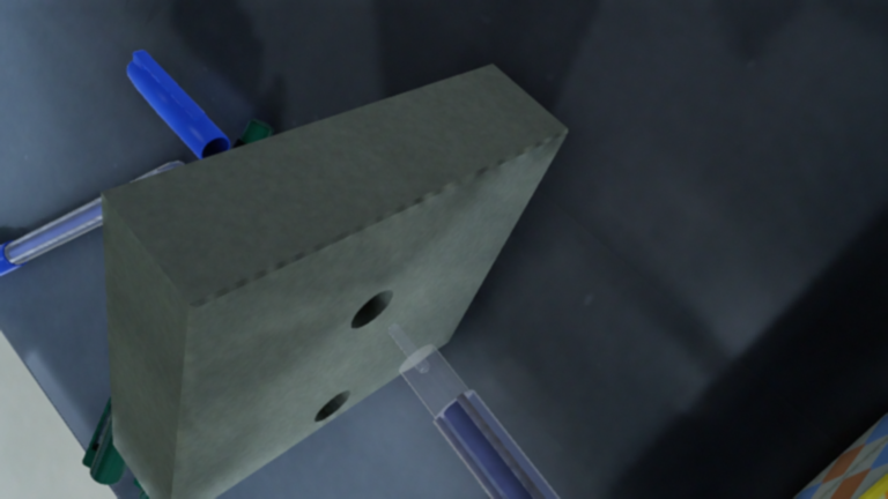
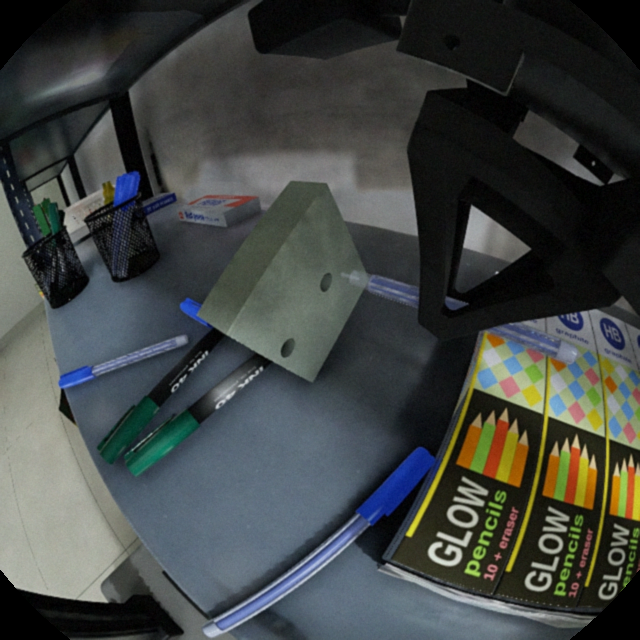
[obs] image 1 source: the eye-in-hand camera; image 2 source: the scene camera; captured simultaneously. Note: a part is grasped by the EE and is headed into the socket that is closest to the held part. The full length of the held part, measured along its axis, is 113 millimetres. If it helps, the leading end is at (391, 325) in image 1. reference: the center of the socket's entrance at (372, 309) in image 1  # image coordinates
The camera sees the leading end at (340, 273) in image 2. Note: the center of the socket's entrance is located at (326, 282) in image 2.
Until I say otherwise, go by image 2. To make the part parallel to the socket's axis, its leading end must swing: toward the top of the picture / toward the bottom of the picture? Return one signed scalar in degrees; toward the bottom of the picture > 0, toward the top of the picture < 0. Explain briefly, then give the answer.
Leading end at (340, 273)
50 mm back along its center line: (435, 303)
If it were straight, that would be at (436, 305)
The difference has a component of 1.5 px toward the top of the picture
At about 2.34 px/mm, that's 1.5 / 2.34 = 0.6 mm
Its tail end leans asin(0.6 / 50) = 1° that way, so its leading end points toward the bottom of the picture
Final answer: -1
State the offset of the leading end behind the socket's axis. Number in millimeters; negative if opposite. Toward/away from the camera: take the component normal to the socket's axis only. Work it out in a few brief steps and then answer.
Image 2: leading end at (340, 273), socket at (326, 282)
Image 1: leading end at (391, 325), socket at (372, 309)
Let g be the gap along the axis, d the offset away from image 2's camera, and s the offset downward in image 2
s ≈ -6.4 mm
In image 2 it looks 5.5 mm out along the axis: 0.85 g + 0.52 d + 0.01 s = 5.5
In image 1 it looks 0.6 mm across the axis (right is positive): 0.98 d - 0.18 s = 0.6
Solving: g = 6.9 mm, d = -0.6 mm
Final answer: -0.6
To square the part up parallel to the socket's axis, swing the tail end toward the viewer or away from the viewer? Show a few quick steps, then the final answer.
If it were straight, the part would be seen about 61° from end-on
It's seen about 57° from end-on
Its tail end leans 61 - 57 = 4° toward the viewer, so its leading end points away from the viewer
Final answer: away
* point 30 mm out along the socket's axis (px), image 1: (478, 427)
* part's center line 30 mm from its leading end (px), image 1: (496, 460)
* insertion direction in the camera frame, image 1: [-0.66, -0.68, 0.32]
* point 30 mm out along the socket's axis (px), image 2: (378, 300)
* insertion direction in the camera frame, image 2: [-0.80, -0.34, 0.50]
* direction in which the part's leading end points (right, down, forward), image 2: [-0.76, -0.32, 0.56]
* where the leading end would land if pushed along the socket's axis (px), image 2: (329, 270)
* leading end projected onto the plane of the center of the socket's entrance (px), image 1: (367, 298)
